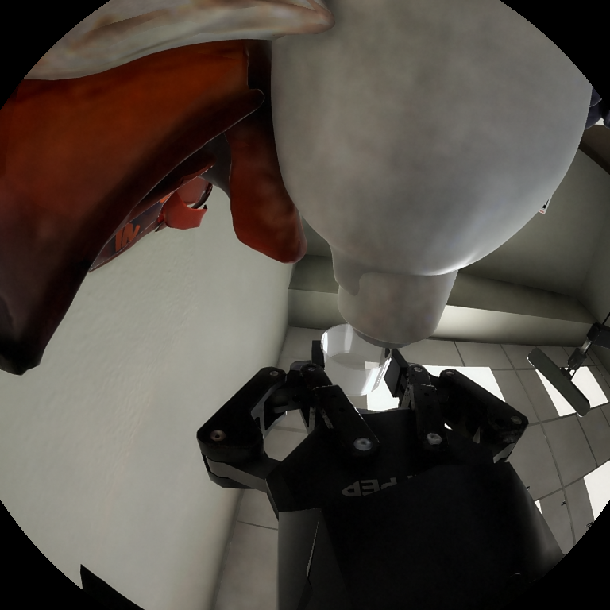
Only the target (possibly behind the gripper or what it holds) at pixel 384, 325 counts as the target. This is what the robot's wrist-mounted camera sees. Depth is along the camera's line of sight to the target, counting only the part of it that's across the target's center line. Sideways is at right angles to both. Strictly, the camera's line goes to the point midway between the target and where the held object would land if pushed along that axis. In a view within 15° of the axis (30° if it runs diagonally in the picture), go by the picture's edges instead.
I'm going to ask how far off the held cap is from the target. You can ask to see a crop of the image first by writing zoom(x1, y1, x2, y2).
zoom(260, 260, 440, 440)
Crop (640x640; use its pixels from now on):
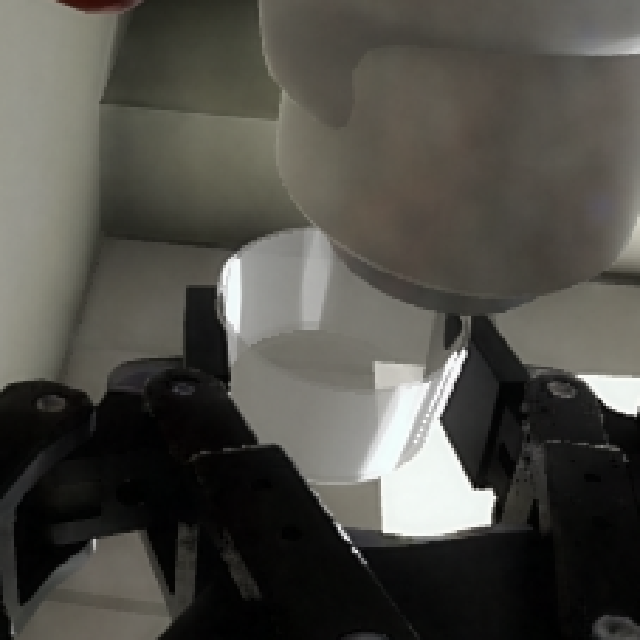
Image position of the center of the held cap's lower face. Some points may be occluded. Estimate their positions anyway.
(345,300)
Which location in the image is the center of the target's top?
(442,231)
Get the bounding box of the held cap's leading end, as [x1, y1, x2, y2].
[217, 226, 470, 392]
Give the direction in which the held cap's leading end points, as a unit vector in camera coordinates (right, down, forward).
[0.03, -0.86, -0.51]
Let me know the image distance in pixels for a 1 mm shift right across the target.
6.0
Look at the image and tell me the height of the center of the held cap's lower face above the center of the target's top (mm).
18.3
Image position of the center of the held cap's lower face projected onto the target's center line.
(418,312)
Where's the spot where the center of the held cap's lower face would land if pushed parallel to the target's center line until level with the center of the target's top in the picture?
(363,218)
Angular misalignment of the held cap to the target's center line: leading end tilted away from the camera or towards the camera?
away
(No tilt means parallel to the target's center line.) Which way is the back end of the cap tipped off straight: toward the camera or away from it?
The back end is tipped toward the camera.
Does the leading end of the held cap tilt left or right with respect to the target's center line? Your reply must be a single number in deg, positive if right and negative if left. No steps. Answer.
-1
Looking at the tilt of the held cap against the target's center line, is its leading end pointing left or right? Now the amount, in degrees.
1° left
